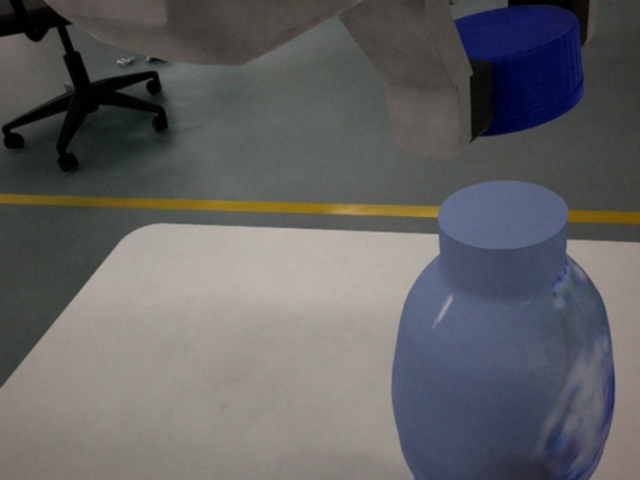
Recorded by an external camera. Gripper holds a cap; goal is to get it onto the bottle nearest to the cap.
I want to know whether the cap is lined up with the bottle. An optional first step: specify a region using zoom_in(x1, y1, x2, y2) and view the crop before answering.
zoom_in(330, 20, 640, 330)
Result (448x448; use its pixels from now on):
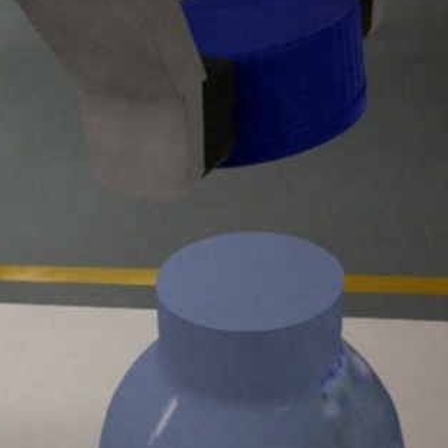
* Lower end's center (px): (245, 117)
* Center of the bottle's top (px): (247, 277)
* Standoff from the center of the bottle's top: 32.0 mm
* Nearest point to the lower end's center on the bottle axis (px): (248, 124)
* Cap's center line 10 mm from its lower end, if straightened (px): (245, 62)
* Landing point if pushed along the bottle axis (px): (244, 268)
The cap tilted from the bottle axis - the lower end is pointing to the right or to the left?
Right
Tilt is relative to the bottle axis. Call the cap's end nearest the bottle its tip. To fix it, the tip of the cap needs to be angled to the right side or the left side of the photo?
It needs to be angled to the left side.
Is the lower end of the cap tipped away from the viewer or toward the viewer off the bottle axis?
Toward
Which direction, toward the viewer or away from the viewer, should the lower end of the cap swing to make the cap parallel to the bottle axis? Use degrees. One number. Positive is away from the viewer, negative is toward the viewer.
+2.7
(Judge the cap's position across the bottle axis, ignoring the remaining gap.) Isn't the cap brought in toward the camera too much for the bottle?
No
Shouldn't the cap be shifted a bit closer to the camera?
Yes
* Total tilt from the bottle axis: 7.6°
